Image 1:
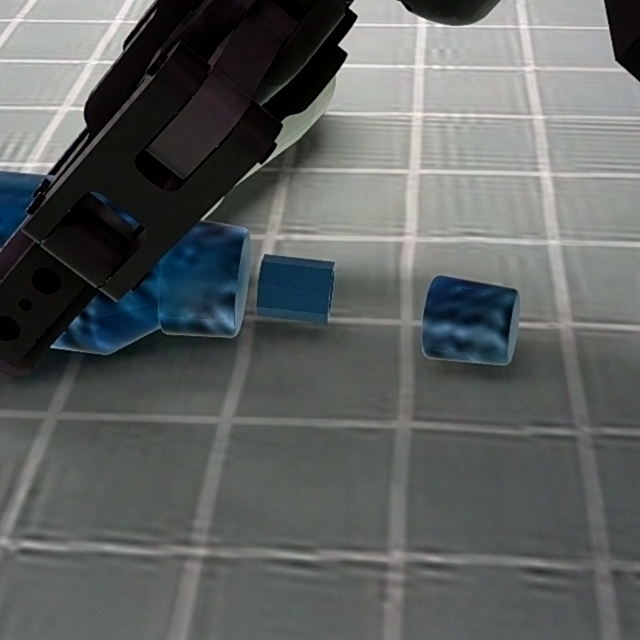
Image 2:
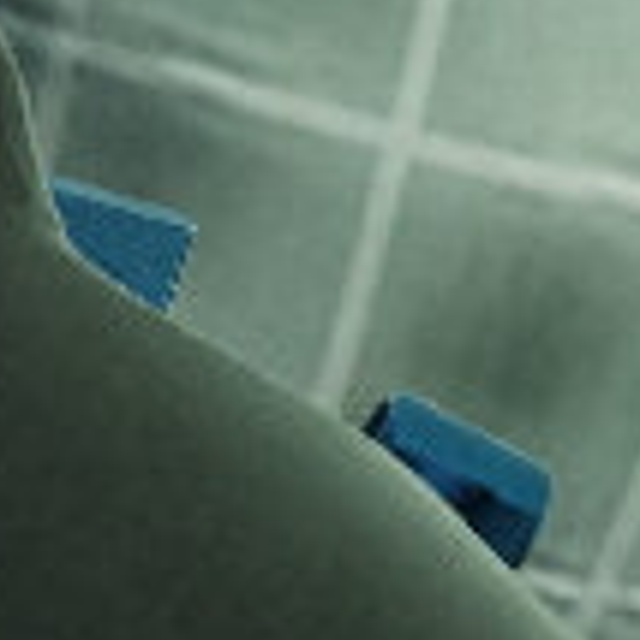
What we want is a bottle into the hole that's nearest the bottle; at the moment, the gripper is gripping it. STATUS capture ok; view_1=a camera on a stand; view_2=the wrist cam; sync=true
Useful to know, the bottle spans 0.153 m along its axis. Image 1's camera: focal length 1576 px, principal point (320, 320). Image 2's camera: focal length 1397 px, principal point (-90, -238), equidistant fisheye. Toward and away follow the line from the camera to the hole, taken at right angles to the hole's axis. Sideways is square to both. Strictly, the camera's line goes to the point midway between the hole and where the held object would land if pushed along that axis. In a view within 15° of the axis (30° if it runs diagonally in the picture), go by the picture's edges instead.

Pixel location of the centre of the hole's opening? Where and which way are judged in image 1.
(429, 316)
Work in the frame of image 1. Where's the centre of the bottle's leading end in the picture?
(331, 292)
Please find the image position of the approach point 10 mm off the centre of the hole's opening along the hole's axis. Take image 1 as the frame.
(386, 310)
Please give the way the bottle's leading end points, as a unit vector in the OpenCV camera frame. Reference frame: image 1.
[0.99, 0.11, -0.06]
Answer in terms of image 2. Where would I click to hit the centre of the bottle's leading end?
(175, 284)
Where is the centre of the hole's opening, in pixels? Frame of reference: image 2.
(350, 467)
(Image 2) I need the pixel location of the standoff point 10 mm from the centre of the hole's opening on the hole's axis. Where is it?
(265, 425)
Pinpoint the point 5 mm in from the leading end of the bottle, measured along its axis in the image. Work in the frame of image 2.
(128, 270)
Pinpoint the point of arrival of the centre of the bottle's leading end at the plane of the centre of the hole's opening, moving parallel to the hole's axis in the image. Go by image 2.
(394, 394)
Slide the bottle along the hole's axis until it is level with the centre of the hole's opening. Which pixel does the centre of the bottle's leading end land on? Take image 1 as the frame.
(437, 306)
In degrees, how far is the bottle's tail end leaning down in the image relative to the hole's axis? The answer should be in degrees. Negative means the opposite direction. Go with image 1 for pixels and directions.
1
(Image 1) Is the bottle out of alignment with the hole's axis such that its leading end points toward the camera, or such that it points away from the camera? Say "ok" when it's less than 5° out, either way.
Away
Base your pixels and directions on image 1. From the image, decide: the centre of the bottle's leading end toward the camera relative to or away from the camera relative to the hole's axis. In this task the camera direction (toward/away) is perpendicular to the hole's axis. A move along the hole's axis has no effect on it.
Away
